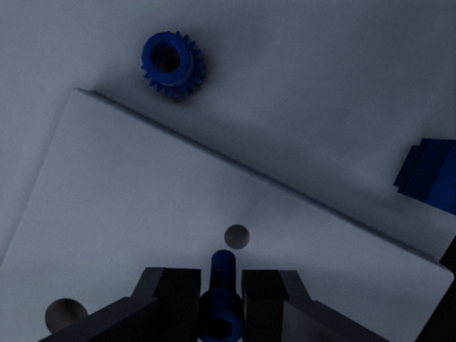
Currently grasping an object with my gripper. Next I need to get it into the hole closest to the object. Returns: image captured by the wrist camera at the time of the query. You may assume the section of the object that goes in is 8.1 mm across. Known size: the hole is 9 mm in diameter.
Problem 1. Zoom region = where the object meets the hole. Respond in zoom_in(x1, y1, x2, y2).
zoom_in(180, 182, 340, 342)
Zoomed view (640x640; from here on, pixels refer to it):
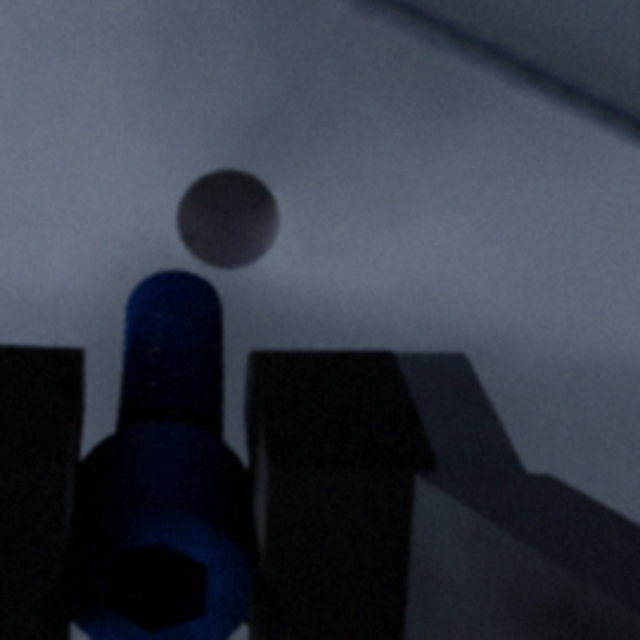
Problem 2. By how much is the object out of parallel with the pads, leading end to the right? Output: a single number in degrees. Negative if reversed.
2
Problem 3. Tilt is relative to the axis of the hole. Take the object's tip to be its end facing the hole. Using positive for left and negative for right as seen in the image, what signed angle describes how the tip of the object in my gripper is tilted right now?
2°
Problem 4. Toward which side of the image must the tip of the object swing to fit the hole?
Right
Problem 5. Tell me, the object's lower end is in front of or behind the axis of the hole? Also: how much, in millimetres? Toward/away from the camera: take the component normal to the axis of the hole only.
Behind, 3.9 mm
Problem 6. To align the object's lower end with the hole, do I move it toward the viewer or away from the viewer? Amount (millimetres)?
Toward, 3.9 mm
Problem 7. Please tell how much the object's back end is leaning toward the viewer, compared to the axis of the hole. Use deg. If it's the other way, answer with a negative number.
-14
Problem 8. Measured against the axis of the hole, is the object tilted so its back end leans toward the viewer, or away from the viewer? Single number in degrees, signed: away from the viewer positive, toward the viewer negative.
14
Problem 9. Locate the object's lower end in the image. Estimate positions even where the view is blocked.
[174, 305]
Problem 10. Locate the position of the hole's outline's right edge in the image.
[279, 224]
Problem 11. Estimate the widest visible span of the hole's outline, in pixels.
101 px
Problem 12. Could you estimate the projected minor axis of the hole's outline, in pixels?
97 px
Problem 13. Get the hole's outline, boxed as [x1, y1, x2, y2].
[178, 170, 279, 267]
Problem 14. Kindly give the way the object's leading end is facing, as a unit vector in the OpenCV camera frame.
[0.02, -0.37, 0.93]
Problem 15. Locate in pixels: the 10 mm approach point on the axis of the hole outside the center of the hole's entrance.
[227, 259]
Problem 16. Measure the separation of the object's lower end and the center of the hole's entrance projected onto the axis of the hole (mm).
11.1 mm
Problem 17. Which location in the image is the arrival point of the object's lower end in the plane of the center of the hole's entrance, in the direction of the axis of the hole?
[181, 257]
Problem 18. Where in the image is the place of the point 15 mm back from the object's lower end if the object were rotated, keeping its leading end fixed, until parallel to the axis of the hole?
[163, 390]
